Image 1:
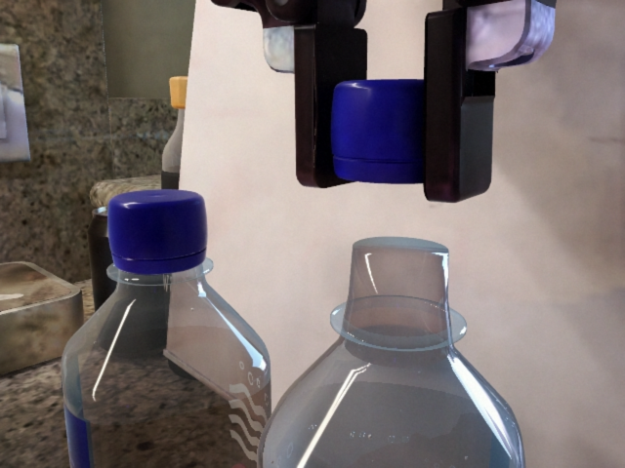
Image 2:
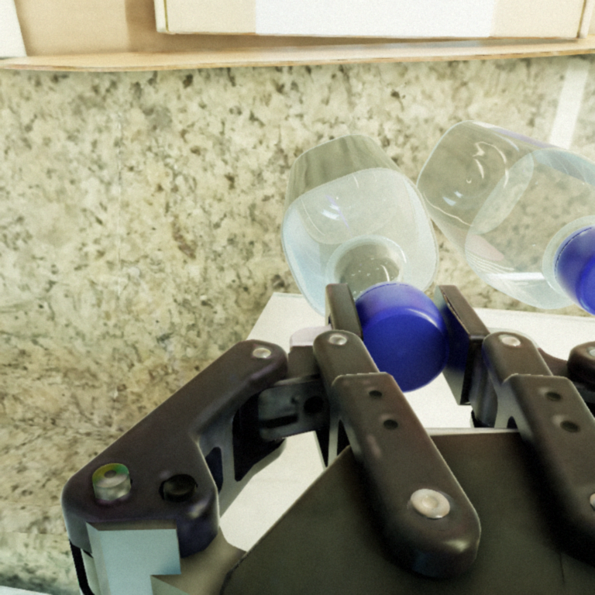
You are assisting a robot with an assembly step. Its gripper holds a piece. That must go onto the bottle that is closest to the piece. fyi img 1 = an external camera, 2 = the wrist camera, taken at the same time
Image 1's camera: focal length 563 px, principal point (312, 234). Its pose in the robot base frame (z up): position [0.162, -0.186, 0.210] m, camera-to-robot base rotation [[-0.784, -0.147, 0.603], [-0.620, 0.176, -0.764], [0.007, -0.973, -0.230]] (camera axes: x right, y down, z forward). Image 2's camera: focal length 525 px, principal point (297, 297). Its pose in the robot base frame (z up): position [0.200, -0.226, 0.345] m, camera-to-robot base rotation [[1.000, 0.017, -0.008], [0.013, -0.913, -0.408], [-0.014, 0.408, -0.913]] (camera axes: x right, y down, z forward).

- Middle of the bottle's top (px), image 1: (400, 247)
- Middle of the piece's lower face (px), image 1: (394, 176)
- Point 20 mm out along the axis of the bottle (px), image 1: (403, 163)
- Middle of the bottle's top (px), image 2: (374, 295)
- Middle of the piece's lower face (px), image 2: (389, 320)
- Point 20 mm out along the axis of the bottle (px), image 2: (381, 321)
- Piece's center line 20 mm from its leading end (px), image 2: (400, 351)
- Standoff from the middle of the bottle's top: 16.7 mm
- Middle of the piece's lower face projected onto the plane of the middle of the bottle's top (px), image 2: (382, 299)
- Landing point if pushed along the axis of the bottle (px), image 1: (391, 244)
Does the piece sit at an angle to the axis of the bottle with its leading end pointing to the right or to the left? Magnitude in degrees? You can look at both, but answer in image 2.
Left, 1 degree
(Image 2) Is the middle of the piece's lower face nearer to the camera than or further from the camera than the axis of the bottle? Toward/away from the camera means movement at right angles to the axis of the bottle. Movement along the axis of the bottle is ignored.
Further
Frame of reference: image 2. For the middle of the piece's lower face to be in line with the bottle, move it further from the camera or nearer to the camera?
Nearer
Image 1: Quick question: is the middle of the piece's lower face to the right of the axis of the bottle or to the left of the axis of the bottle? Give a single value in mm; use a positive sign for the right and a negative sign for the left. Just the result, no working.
-2.0
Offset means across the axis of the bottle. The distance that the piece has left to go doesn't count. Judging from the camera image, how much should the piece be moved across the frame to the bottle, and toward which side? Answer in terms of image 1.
2.0 mm toward the right
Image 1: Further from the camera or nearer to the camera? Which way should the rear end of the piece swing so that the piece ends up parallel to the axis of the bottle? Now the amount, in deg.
0 degrees
